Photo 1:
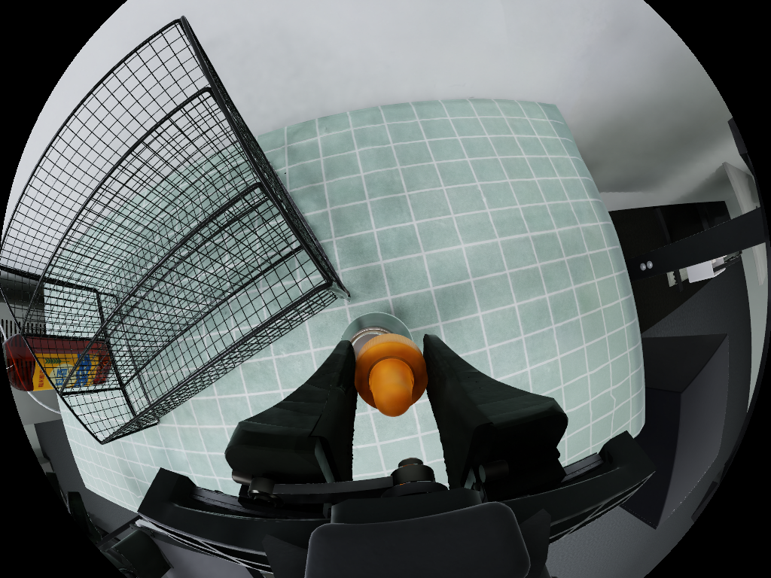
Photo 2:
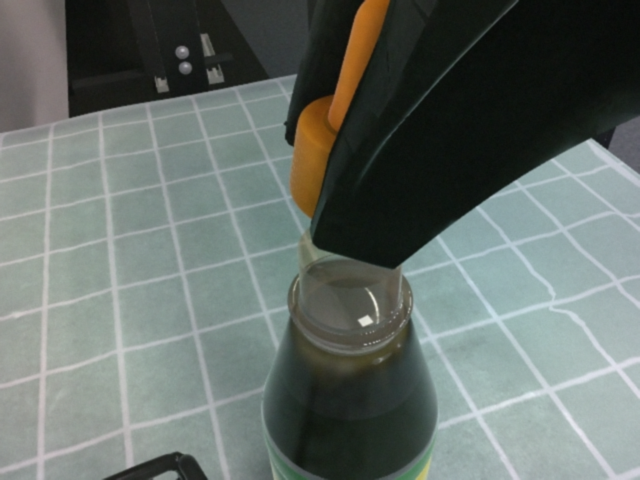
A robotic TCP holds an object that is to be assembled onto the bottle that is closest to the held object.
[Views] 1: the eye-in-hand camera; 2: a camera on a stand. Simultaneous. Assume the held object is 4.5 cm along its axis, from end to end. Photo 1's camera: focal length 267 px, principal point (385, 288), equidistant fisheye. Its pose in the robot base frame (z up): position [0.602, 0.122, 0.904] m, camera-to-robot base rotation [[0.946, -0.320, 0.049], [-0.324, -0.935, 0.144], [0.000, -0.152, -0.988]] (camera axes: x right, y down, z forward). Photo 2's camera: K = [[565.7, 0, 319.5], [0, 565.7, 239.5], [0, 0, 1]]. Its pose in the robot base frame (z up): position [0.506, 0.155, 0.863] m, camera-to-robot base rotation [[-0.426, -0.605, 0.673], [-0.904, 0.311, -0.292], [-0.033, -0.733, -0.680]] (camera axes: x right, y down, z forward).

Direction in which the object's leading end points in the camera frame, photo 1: [-0.01, 0.02, 1.00]
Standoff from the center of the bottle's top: 24 mm
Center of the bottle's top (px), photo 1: (373, 356)
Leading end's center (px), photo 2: (355, 191)

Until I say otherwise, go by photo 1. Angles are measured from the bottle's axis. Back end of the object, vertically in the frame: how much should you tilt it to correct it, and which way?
8°, up

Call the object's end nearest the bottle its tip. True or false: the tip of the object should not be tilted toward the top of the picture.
True
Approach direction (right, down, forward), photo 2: [0.03, 0.73, 0.68]
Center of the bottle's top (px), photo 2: (350, 288)
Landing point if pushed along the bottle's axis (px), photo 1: (389, 360)
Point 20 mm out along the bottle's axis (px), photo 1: (371, 360)
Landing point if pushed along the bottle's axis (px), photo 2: (354, 263)

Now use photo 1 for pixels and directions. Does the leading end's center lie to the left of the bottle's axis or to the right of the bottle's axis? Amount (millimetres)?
Right, 9 mm

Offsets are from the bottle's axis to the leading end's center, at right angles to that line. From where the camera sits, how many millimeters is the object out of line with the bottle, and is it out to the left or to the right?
9 mm, to the right
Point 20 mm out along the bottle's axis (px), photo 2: (350, 229)

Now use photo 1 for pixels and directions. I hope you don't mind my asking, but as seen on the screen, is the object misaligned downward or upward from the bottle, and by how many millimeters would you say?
Downward, 3 mm
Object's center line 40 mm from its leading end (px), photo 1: (393, 399)
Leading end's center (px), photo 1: (390, 366)

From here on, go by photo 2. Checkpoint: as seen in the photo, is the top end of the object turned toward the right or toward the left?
right

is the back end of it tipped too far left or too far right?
right

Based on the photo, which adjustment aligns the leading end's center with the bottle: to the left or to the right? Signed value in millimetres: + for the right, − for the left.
-1
